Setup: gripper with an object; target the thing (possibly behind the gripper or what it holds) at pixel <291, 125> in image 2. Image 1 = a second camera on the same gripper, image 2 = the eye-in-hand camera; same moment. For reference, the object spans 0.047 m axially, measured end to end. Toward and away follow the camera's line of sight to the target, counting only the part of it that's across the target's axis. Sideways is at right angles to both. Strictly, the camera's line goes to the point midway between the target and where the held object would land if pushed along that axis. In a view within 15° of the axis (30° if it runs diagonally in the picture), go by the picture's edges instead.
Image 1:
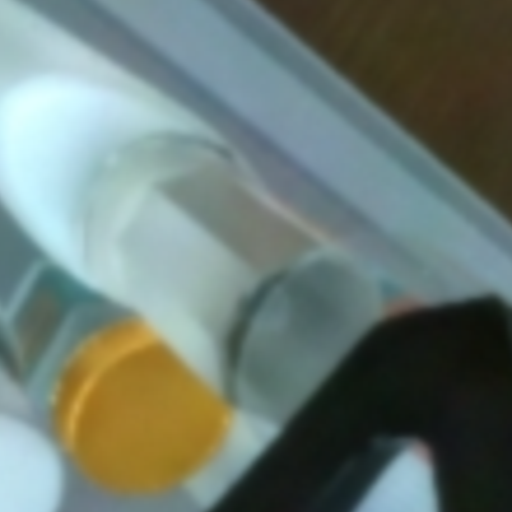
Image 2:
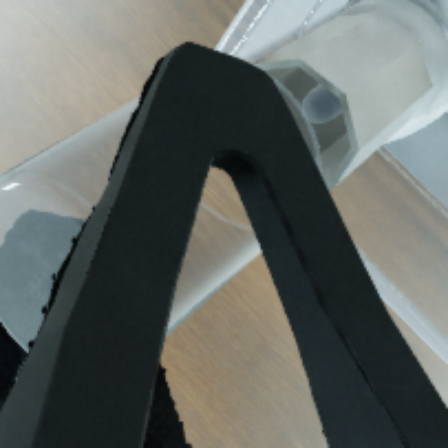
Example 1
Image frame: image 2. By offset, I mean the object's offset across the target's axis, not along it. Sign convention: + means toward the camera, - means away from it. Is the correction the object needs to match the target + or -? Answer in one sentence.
The correction is +.
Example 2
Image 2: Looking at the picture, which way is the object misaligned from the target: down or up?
Up
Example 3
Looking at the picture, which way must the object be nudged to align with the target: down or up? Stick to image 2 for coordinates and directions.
Down
